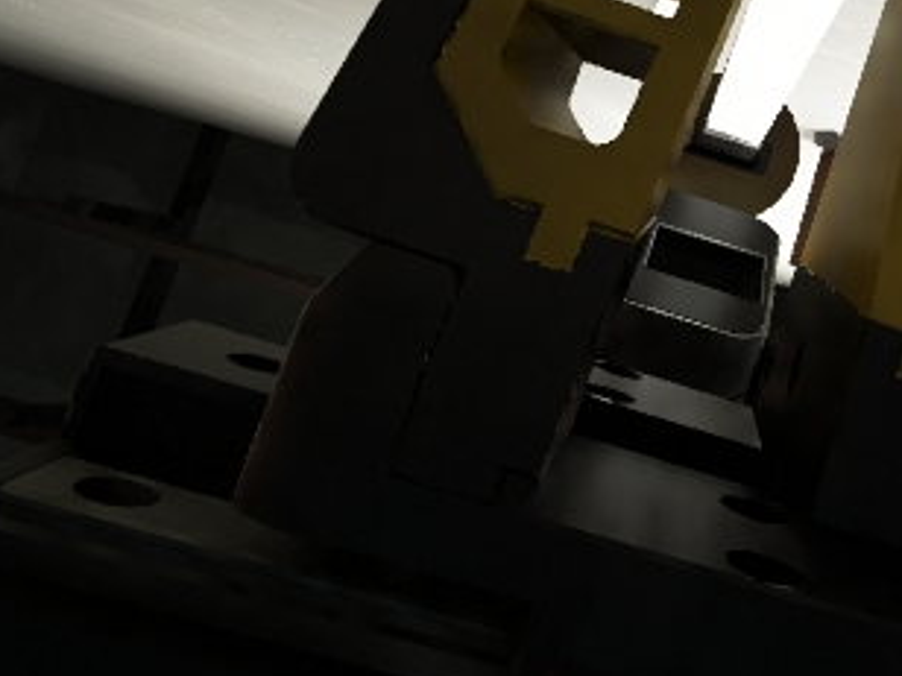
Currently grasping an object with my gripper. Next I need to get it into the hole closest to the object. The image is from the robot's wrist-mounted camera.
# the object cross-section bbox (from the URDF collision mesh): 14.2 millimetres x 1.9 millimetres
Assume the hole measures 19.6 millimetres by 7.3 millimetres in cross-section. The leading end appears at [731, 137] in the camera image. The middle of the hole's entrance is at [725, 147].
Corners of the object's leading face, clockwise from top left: [704, 125], [759, 141], [757, 148], [702, 132]
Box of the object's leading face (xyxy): [702, 125, 759, 148]
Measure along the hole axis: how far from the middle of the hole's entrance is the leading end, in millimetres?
Can't tell exactly when looking along the axis: roughly 0 to 18 mm. A side view would help.
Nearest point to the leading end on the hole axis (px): [727, 142]
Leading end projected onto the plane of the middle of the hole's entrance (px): [729, 141]
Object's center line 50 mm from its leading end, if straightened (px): [747, 105]
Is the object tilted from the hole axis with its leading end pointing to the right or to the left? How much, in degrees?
Left, 2°
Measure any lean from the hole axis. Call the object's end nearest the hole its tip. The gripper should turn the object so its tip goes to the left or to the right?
So the tip goes to the right.
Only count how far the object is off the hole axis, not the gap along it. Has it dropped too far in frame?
No
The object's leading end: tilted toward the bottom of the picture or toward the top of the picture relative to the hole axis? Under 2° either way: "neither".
Down
